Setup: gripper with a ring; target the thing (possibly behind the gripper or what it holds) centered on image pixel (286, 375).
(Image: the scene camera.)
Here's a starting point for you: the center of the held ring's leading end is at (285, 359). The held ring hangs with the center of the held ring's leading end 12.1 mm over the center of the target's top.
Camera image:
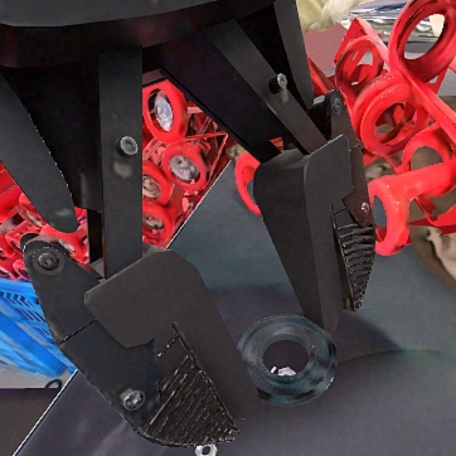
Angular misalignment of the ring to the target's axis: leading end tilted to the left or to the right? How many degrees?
4° right

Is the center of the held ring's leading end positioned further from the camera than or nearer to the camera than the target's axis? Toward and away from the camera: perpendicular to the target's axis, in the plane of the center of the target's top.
Further

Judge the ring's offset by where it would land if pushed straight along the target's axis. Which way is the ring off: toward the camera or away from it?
Away from the camera, 2.4 mm.

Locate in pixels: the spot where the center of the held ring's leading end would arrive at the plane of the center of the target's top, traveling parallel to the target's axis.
(285, 370)

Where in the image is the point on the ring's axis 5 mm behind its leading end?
(285, 353)

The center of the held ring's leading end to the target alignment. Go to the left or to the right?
Right

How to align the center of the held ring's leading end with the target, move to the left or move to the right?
Right

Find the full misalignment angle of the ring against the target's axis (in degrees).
4
